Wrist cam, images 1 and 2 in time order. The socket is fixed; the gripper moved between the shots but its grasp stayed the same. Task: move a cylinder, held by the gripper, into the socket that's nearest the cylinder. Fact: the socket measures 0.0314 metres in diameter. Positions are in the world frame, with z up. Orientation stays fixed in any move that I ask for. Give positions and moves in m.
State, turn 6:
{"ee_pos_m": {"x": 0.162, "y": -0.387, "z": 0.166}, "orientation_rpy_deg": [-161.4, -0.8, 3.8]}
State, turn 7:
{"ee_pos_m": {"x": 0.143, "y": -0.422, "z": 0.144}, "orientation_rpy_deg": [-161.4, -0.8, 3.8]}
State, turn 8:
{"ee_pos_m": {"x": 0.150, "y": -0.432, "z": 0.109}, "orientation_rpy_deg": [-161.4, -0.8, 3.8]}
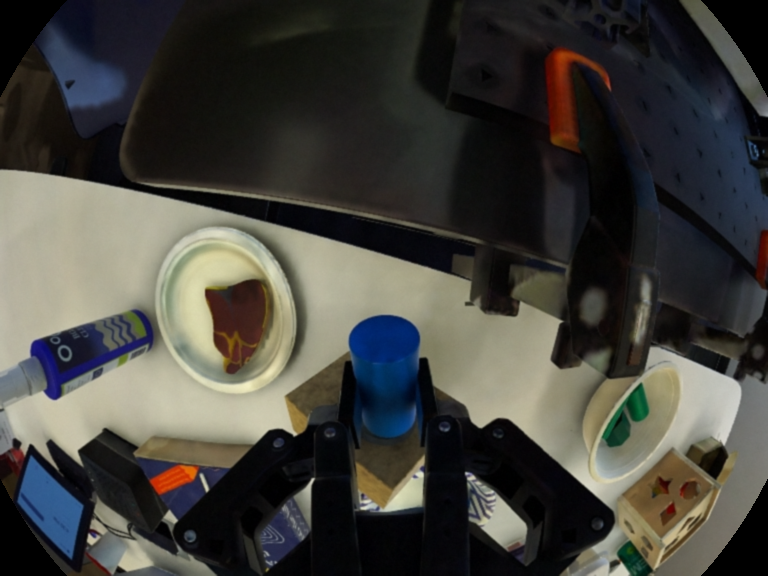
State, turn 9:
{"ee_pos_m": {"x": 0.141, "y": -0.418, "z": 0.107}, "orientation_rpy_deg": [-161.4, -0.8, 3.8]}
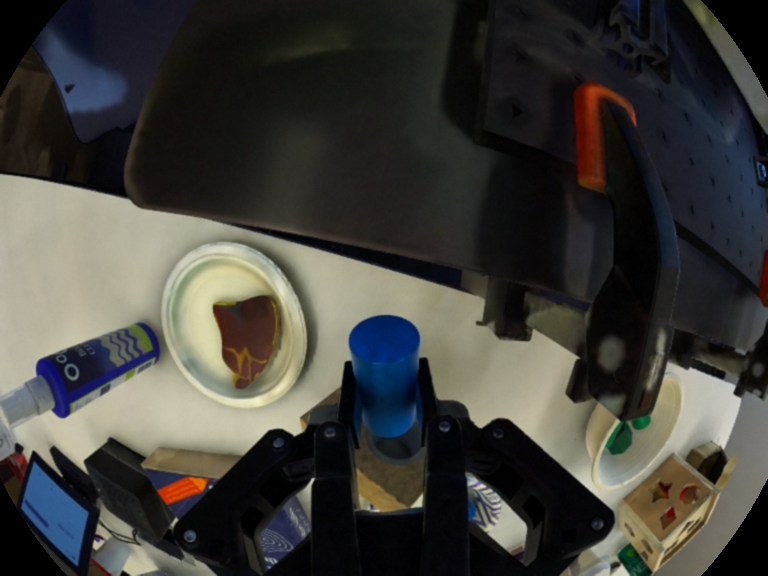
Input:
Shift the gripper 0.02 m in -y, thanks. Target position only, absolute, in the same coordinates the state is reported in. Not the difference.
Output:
{"x": 0.141, "y": -0.438, "z": 0.107}
